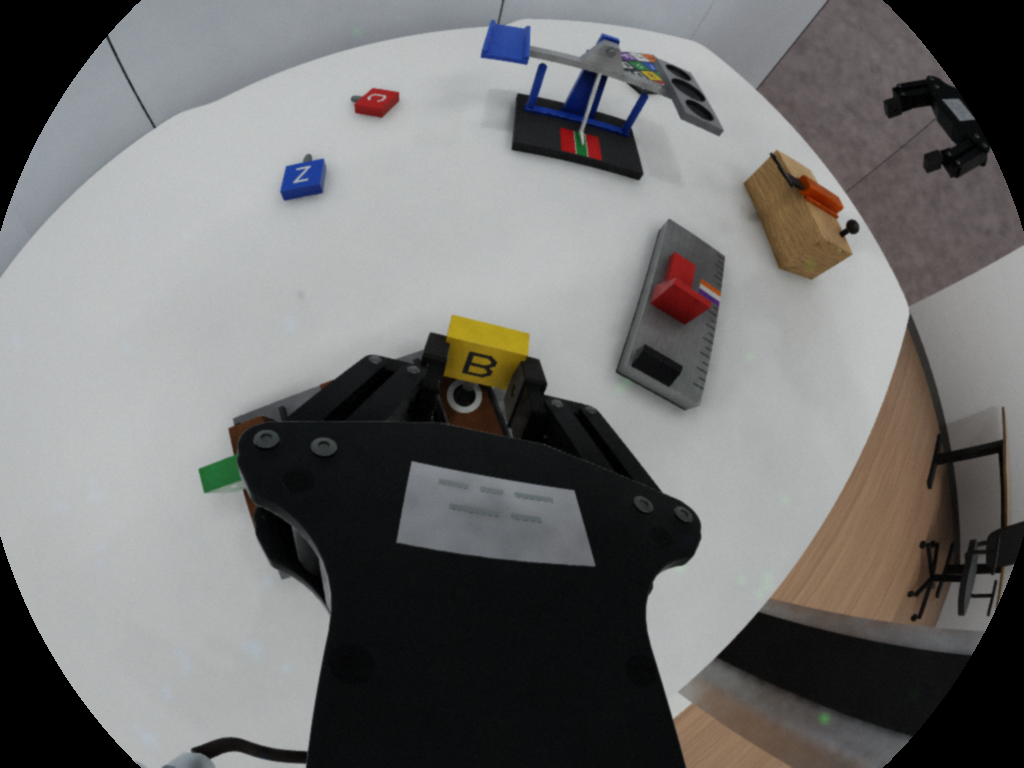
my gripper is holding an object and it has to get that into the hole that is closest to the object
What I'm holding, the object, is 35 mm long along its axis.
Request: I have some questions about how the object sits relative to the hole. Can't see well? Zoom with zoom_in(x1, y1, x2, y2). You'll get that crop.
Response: zoom_in(410, 330, 510, 430)
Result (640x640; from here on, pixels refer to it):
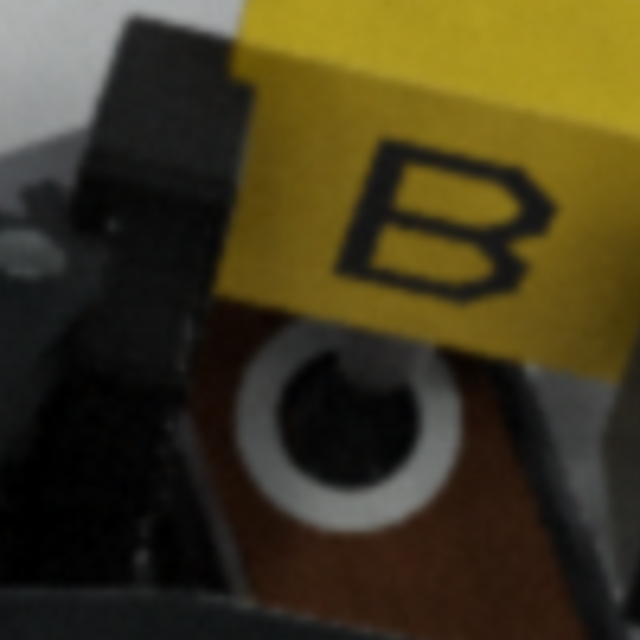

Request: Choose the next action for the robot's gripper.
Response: Swing the object's upper end 6.2° left and 14.4° down in the image, pivoting on its bottom. Move the object 1.3 mm left and 3.3 mm down in the image. Then guide it straight in.

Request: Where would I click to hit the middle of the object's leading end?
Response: [374, 360]

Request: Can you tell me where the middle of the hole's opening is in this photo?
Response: [349, 420]

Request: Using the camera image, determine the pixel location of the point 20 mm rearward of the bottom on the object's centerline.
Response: [445, 188]

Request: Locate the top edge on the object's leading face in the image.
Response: [374, 323]

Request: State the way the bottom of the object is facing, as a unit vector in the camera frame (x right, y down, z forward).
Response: [-0.29, 0.47, 0.83]

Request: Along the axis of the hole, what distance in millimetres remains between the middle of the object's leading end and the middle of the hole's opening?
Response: Can't tell exactly when looking along the axis: probably 0 to 12 mm. A side view would help.

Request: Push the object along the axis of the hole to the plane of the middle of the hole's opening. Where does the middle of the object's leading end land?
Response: [372, 368]
